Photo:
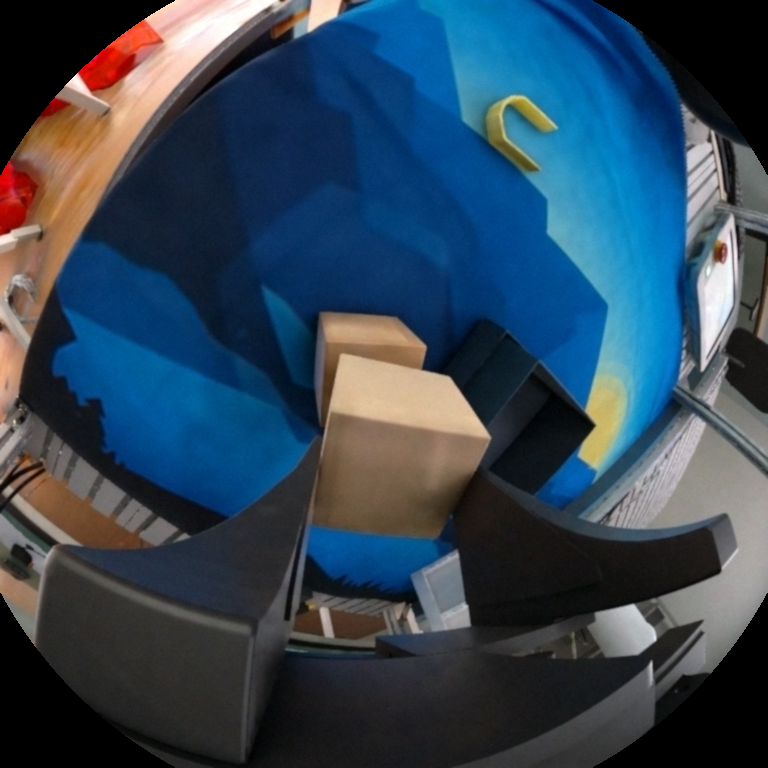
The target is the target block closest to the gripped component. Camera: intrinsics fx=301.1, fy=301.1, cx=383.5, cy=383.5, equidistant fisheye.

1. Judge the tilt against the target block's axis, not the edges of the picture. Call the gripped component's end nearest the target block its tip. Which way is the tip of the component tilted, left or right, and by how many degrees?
Right, 7.9 degrees

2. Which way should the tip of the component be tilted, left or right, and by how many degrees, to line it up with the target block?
Left, 7.9 degrees

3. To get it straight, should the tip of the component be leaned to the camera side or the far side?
Lean it 9.6° to the camera side.

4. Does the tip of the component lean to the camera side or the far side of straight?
It leans to the far side, by 9.6°.

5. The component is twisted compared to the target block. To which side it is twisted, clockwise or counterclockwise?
Clockwise

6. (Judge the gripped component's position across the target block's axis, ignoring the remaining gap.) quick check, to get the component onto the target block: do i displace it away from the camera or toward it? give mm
toward the camera, 3.9 mm
